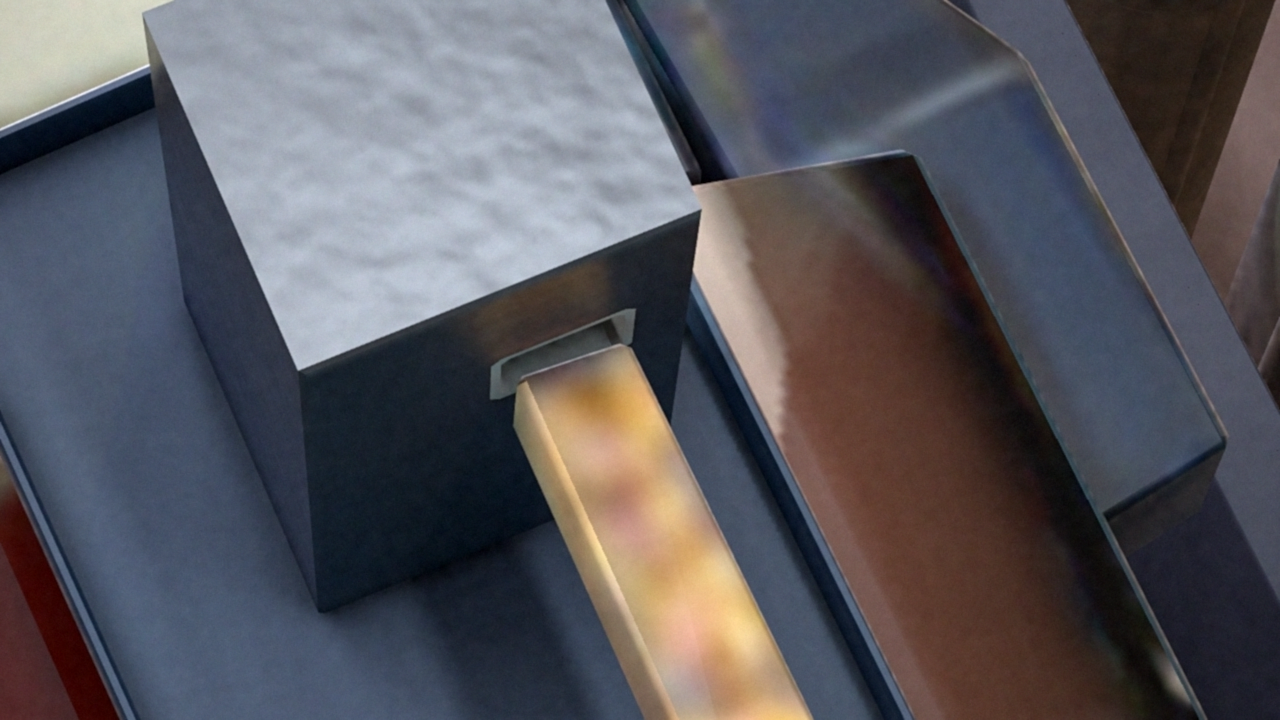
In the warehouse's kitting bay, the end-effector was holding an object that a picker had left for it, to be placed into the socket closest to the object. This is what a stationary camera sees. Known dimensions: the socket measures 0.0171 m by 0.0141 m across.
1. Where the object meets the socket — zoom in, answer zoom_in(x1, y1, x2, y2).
zoom_in(280, 140, 860, 720)
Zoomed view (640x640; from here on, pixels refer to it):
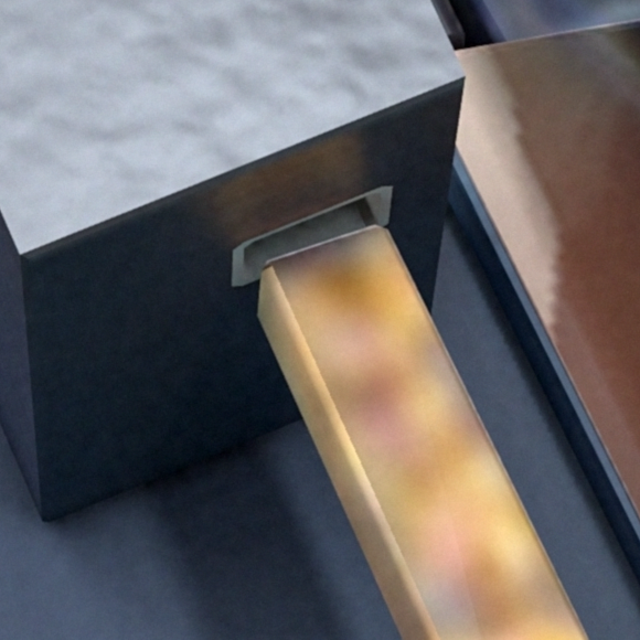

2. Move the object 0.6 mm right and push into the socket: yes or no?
No. Tilt the object's rear end 8° away from the camera, pivoting on its leading end. Twist it 5° counterclockwise, as seen from its rear end. Then make that move, and guide it straight in.

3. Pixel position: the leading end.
(318, 264)

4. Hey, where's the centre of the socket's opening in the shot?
(311, 236)

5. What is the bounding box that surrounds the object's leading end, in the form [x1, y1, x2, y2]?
[253, 215, 384, 311]

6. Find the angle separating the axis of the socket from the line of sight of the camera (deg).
74°

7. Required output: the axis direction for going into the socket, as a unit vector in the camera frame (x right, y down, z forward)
[-0.40, -0.88, 0.27]

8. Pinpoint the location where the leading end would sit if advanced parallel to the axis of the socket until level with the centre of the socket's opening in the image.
(306, 238)

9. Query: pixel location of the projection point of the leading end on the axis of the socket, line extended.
(323, 262)
